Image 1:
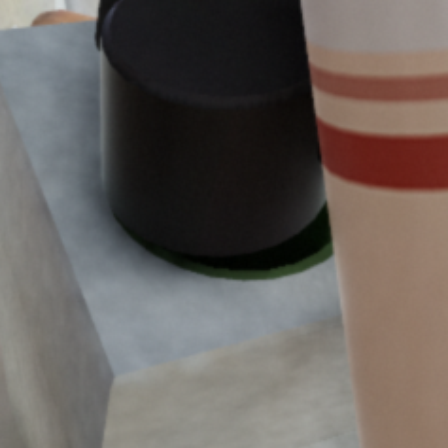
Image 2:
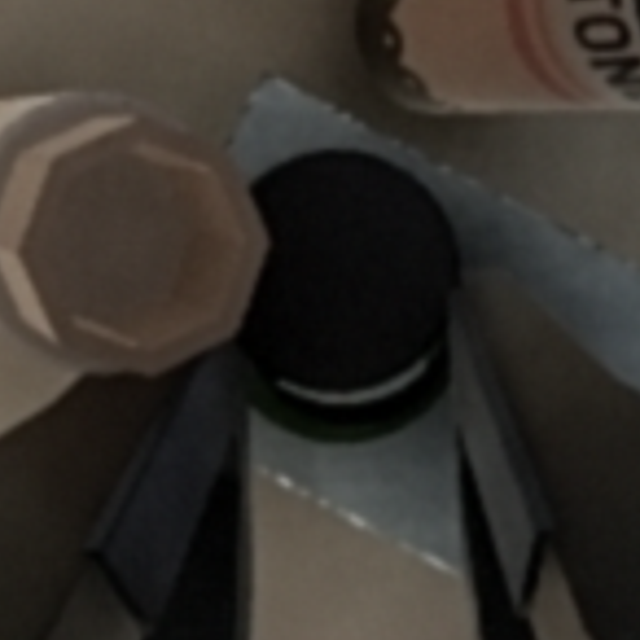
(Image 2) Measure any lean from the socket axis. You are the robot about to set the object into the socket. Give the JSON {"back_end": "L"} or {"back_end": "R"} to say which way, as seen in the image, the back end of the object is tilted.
{"back_end": "R"}

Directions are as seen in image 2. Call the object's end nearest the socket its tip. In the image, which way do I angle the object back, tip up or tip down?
Tip up

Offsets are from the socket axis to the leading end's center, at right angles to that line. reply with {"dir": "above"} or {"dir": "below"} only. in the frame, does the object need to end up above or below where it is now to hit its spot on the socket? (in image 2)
{"dir": "below"}
